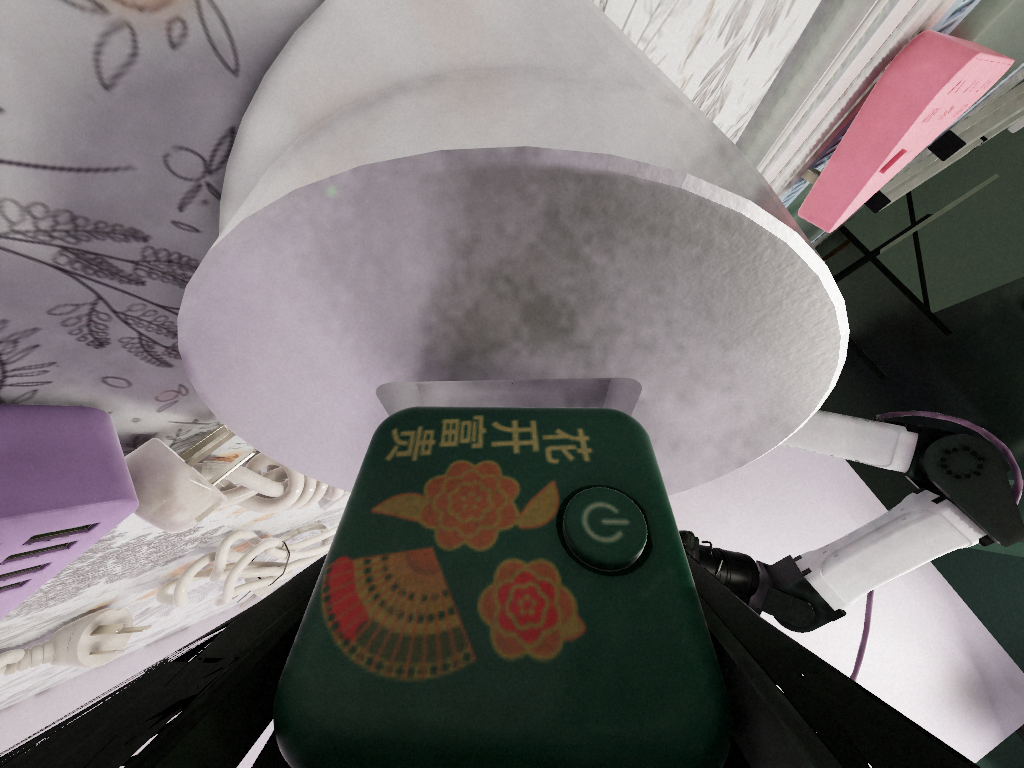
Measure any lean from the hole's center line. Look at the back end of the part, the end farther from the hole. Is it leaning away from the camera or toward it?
Toward it

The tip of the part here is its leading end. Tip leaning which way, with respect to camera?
Away from the camera.

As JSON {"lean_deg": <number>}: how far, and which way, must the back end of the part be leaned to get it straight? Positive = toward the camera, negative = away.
{"lean_deg": -13}

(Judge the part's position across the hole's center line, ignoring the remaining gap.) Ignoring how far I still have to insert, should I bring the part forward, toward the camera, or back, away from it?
I should bring it forward.

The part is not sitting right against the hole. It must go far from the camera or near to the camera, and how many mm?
Near to the camera, by 1.2 mm.
